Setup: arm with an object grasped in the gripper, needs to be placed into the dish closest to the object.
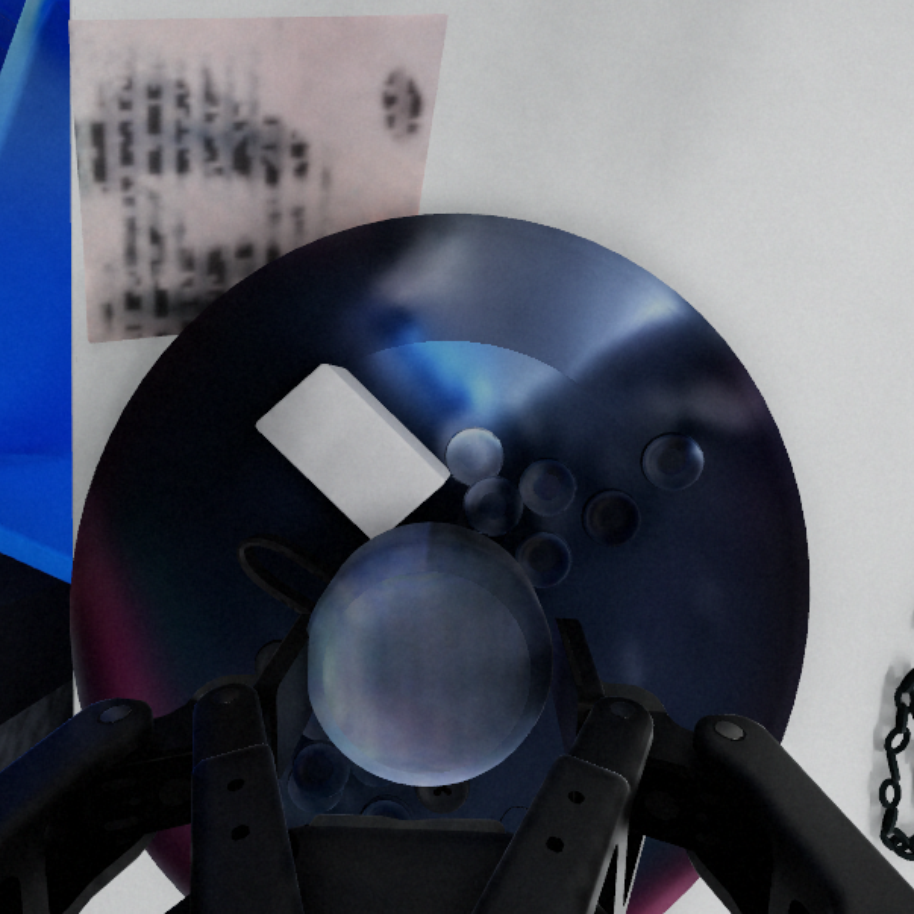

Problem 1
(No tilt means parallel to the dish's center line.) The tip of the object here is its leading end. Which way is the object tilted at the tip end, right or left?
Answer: Left

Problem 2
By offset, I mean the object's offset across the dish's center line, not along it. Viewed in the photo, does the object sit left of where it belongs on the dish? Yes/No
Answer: No

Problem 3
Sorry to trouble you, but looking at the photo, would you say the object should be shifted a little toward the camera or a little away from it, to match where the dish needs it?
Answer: away

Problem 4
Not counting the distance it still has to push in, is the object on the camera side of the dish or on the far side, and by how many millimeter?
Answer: On the camera side, 2.7 mm.

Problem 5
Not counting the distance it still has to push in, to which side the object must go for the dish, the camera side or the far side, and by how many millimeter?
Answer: To the far side, 2.7 mm.
